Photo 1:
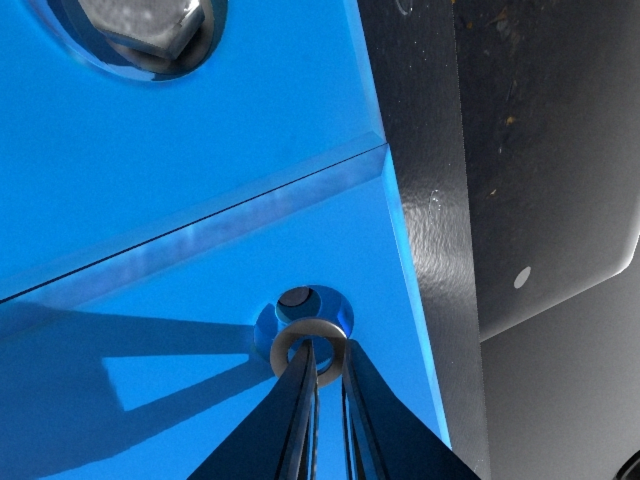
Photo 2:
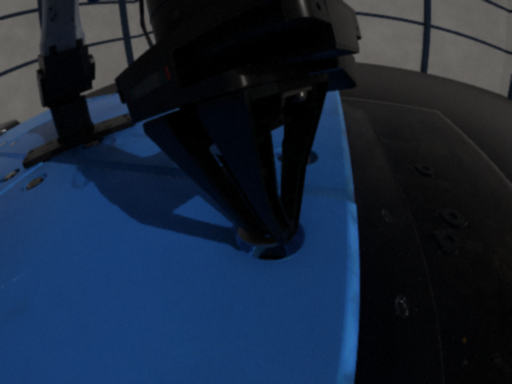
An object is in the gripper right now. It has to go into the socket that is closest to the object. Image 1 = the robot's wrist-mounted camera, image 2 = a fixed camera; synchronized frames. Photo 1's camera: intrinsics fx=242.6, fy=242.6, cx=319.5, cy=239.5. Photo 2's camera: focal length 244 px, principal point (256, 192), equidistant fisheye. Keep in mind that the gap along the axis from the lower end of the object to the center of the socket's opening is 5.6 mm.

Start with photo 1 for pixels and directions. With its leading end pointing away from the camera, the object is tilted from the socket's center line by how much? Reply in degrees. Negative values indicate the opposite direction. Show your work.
Leading end at (310, 351)
10 mm back along its center line: (312, 370)
If it were straight, that would be at (316, 373)
The difference has a component of 3.7 px closer to the camera
At about 2.07 px/mm, that's 3.7 / 2.07 = 1.8 mm
Its tail end leans asin(1.8 / 10) = 10° that way, so its leading end points farther from the camera
=> 10

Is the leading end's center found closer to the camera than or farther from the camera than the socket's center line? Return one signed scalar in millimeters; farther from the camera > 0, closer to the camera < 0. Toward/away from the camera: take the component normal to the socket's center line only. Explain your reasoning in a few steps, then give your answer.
Photo 1: leading end at (310, 351), socket at (306, 330)
Photo 2: leading end at (265, 232), socket at (270, 233)
Let g be the gap along the axis, d the offset away from photo 1's camera, and s the offset to the right in photo 1
s ≈ -0.9 mm
In photo 1 it looks 7.9 mm out along the axis: 0.67 g + 0.74 d = 7.9
In photo 2 it looks 0.6 mm out along the axis: 0.72 g - 0.65 d - 0.25 s = 0.6
Solving: g = 5.6 mm, d = 5.6 mm
=> 5.6

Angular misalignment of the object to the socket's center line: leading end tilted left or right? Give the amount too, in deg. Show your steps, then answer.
Leading end at (310, 351)
10 mm back along its center line: (312, 370)
If it were straight, that would be at (316, 373)
The difference has a component of 3.2 px left
At about 2.97 px/mm, that's 3.2 / 2.97 = 1.1 mm
Its tail end leans asin(1.1 / 10) = 6° that way, so its leading end points right
=> 6° right
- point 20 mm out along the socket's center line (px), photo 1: (319, 372)
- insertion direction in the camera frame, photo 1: [-0.26, -0.34, 0.90]
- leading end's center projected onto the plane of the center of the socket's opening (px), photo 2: (265, 239)
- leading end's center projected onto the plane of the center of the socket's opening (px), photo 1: (307, 341)

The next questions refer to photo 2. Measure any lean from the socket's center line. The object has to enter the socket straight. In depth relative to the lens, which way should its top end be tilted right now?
Toward the lens

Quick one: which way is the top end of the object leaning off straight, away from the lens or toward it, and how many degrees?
Away from the lens, 12°
